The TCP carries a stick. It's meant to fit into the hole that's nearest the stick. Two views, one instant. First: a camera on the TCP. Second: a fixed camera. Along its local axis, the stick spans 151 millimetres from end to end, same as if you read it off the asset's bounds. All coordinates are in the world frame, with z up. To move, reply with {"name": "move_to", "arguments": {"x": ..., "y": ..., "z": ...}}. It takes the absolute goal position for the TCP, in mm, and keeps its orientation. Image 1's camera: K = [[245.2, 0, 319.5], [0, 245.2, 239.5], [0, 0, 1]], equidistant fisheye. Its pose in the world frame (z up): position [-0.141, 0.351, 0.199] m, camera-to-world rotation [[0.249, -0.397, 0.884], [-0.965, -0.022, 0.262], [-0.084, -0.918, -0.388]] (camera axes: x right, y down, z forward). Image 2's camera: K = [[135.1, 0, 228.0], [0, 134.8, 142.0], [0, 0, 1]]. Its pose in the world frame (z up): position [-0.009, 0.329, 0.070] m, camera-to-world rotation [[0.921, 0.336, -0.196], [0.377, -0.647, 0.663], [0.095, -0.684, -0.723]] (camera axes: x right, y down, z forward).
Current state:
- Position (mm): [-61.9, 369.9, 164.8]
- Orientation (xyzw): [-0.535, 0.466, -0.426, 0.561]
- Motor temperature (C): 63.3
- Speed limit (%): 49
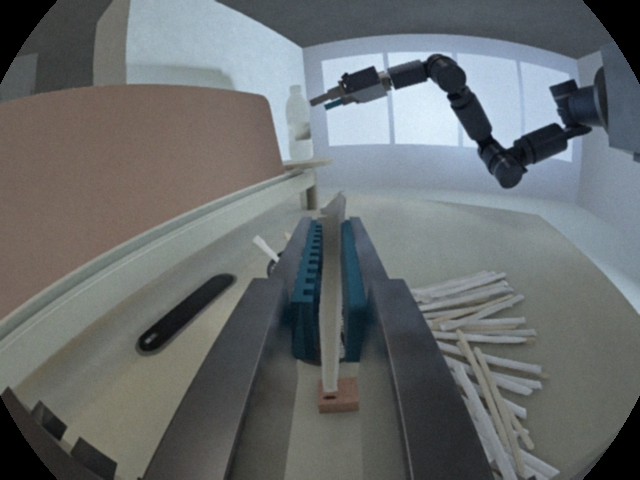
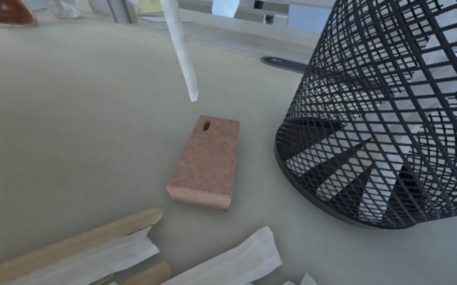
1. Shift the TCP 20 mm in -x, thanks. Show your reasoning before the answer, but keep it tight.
Now at [-61.9, 369.9, 164.8]
Move by [-20.0, 0.0, 0.0]
x: -61.9 - 20.0 = -81.9
y: 369.9 + 0.0 = 369.9
z: 164.8 + 0.0 = 164.8
So: {"name": "move_to", "arguments": {"x": -81.9, "y": 369.9, "z": 164.8}}
